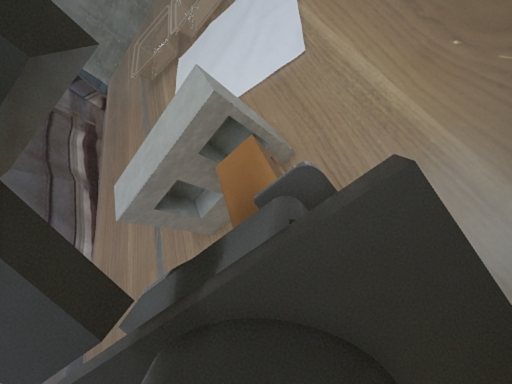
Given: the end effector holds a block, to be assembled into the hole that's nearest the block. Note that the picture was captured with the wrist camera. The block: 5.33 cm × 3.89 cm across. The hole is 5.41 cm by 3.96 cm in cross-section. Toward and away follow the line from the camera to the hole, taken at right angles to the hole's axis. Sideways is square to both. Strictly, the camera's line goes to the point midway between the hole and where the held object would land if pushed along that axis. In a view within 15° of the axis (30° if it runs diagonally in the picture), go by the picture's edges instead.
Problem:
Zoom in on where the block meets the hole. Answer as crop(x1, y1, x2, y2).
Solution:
crop(180, 60, 330, 210)
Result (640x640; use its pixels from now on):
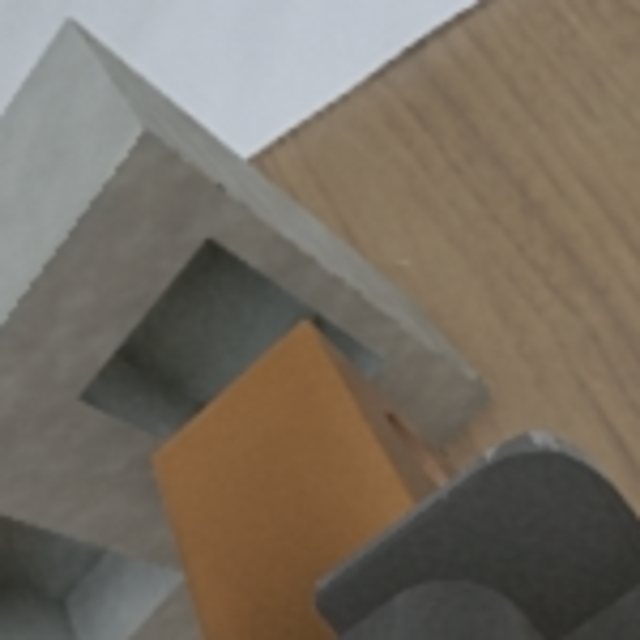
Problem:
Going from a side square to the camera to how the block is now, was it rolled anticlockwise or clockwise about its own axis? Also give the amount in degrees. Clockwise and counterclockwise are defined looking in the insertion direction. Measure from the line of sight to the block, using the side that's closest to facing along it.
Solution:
Anticlockwise, 18.4 degrees
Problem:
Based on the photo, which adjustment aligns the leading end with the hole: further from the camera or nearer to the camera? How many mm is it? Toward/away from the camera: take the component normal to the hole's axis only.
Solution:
Nearer, 9.7 mm
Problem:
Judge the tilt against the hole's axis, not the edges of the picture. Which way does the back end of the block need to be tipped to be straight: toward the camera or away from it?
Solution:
The back end needs to be tipped away from the camera.
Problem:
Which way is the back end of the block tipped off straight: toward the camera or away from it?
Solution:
The back end is tipped toward the camera.
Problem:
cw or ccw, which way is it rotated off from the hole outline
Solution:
cw
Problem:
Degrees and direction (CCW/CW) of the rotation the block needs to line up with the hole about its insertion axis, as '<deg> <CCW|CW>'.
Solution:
7.0 CCW
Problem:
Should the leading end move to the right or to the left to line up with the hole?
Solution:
Left
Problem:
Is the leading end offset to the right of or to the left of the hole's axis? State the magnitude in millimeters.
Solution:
Right, 3.4 mm
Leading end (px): [313, 462]
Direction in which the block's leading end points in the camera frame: [-0.30, -0.66, 0.69]
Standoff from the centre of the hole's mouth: 20.4 mm
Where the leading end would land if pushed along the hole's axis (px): [274, 400]
